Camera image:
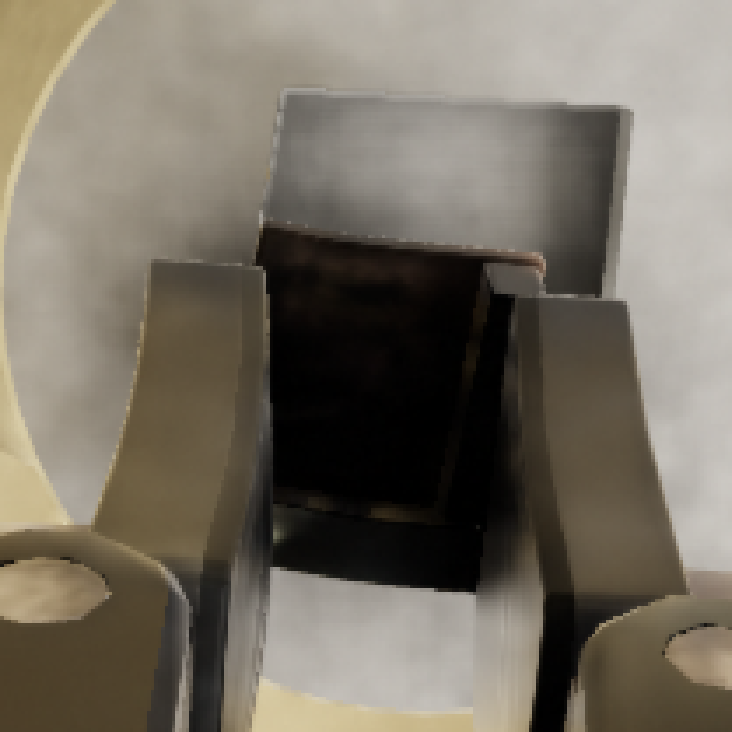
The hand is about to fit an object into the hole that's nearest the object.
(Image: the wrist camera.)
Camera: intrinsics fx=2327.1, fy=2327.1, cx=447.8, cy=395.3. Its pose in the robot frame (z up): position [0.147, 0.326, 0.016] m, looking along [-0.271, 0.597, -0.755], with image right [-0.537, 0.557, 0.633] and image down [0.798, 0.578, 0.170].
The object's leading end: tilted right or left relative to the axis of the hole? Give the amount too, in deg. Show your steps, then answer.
Leading end at (369, 390)
10 mm back along its center line: (373, 459)
If it were straight, that would be at (371, 423)
The difference has a component of 1.1 px right
At about 17.57 px/mm, that's 1.1 / 17.57 = 0.1 mm
Its tail end leans asin(0.1 / 10) = 1° that way, so its leading end points left
So: left, 1°

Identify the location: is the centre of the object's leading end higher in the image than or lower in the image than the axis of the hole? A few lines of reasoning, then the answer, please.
Leading end at (369, 390), hole at (433, 301)
Gap along the axis ≈ 4.5 mm
Pushed straight in, it lands at (369, 376)
Its miss has a component of 74.2 px toward the bottom of the picture
Scale that way ≈ 15.71 px/mm
Offset = 74.2 / 15.71 = 4.7 mm
So: lower

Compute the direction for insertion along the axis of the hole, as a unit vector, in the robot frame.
[-0.40, 0.45, -0.80]

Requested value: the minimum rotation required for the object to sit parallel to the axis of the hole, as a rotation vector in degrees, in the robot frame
[7, -7, -7]

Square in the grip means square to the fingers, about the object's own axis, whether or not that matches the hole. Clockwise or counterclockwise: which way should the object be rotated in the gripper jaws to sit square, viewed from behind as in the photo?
Counterclockwise

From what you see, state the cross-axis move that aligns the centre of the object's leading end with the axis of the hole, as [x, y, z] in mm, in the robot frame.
[-5.7, -0.9, 2.3]

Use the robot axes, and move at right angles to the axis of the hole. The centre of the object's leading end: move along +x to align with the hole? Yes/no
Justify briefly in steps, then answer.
Move right ≈ 4.0 mm, along [-0.56, 0.58, 0.60]
Move toward the bottom of the picture ≈ -4.7 mm, along [0.73, 0.68, 0.02]
x: 4.0 × -0.56 + -4.7 × 0.73 = -5.7 mm
So: no

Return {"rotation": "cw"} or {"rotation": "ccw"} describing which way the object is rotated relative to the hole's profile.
{"rotation": "cw"}

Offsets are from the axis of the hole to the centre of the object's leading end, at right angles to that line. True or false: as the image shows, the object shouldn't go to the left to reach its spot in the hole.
True

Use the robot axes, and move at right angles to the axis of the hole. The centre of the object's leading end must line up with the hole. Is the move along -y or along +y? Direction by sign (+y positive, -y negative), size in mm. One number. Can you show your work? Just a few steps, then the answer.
Move right ≈ 4.0 mm, along [-0.56, 0.58, 0.60]
Move toward the bottom of the picture ≈ -4.7 mm, along [0.73, 0.68, 0.02]
y: 4.0 × 0.58 + -4.7 × 0.68 = -0.9 mm
So: -0.9

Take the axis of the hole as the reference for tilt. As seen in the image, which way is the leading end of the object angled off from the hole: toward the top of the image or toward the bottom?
top
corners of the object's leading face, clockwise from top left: (253, 207), (543, 252), (479, 560), (204, 522)
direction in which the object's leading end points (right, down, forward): [-0.05, -0.40, 0.92]
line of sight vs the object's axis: 23°
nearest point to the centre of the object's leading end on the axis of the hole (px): (435, 313)
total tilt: 12°
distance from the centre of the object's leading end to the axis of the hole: 6.2 mm
